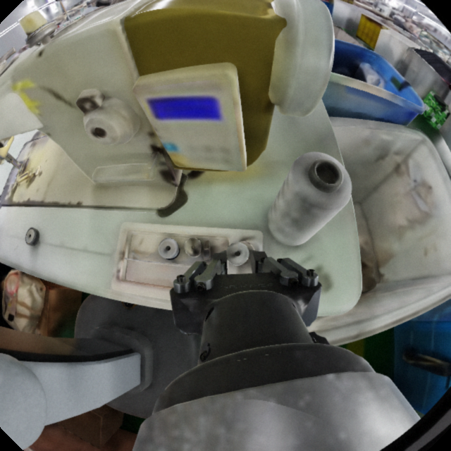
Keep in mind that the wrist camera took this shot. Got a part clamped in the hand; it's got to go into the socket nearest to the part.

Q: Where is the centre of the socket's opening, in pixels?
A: (243, 252)
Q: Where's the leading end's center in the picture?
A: (237, 254)
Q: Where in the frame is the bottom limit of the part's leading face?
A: (237, 265)
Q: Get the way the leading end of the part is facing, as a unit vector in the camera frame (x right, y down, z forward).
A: [0.01, 0.23, 0.97]
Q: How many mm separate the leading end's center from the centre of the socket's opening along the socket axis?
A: Can't tell exactly when looking along the axis: about 0 to 13 mm. A side view would help.
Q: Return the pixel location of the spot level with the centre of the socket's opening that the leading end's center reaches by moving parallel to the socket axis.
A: (237, 254)
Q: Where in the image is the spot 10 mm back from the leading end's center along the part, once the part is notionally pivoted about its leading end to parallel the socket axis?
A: (237, 252)
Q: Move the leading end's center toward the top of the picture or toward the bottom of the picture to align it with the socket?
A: up
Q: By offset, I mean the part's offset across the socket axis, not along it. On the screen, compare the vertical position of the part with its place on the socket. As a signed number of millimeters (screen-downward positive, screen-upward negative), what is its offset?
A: +3 mm
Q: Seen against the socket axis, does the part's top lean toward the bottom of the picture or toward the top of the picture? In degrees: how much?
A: down, 5.6 deg
